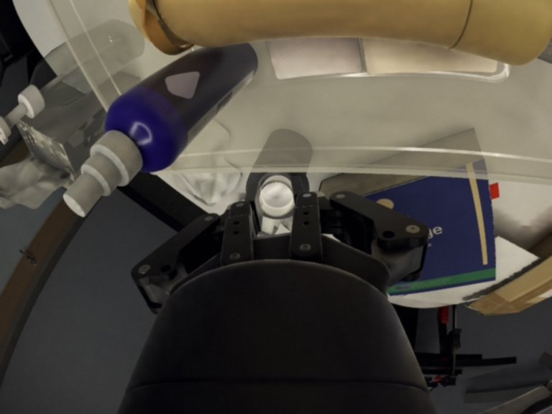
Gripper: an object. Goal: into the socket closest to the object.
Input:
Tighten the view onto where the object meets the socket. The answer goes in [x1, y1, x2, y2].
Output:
[220, 140, 320, 240]
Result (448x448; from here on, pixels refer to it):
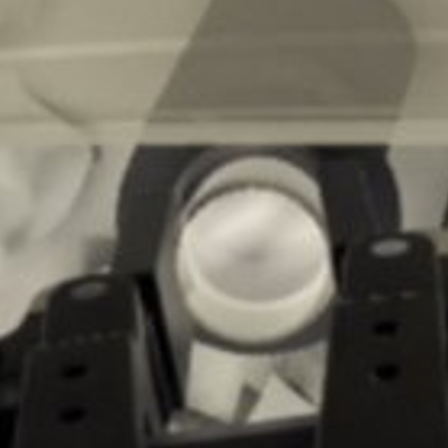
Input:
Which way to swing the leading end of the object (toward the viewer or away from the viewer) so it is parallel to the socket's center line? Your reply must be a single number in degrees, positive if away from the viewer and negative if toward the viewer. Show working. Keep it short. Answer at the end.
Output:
Leading end at [259, 230]
30 mm back along its center line: [254, 254]
If it were straight, that would be at [260, 289]
The difference has a component of 33.4 px toward the viewer
At about 6.13 px/mm, that's 33.4 / 6.13 = 5.4 mm
Its back end leans asin(5.4 / 30) = 10° that way, so its leading end points away from the viewer
Answer: -10
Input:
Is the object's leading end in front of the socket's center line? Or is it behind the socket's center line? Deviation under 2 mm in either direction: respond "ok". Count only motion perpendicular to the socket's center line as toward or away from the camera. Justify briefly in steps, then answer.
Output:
Leading end at [259, 230], socket at [259, 224]
Gap along the axis ≈ 4.6 mm
Pushed straight in, it lands at [259, 223]
Its miss has a component of 1.4 px toward the viewer
Scale that way ≈ 5.23 px/mm
Offset = 1.4 / 5.23 = 0.3 mm
Answer: ok
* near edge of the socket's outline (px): [256, 143]
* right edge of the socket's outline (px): [342, 222]
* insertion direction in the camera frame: [0.00, -0.36, 0.93]
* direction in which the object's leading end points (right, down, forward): [0.03, -0.18, 0.98]
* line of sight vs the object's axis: 7°
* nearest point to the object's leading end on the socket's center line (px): [259, 232]
